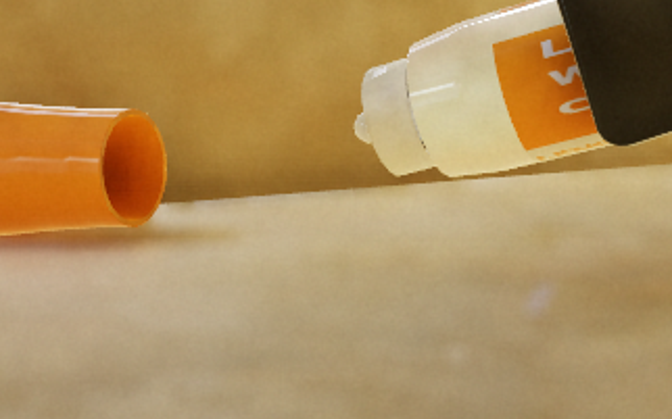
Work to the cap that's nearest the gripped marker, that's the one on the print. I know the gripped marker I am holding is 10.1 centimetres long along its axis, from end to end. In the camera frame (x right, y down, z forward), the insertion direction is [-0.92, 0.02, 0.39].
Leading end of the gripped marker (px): [355, 130]
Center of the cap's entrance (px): [134, 167]
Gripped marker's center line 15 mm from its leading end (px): [477, 97]
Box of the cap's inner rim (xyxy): [102, 115, 163, 221]
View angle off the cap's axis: 55.8°
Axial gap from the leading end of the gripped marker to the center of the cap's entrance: 32.9 mm
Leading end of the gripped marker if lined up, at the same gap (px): [368, 166]
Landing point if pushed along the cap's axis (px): [117, 135]

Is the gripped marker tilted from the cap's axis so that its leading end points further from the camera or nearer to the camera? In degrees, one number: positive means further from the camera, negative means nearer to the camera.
0.0

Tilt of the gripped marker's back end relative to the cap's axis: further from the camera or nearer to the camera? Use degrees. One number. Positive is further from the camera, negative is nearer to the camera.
0.0

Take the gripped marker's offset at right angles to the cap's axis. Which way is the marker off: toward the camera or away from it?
Toward the camera, 3.7 mm.

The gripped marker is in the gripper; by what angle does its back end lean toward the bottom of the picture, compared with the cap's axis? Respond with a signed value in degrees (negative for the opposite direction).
-13.1
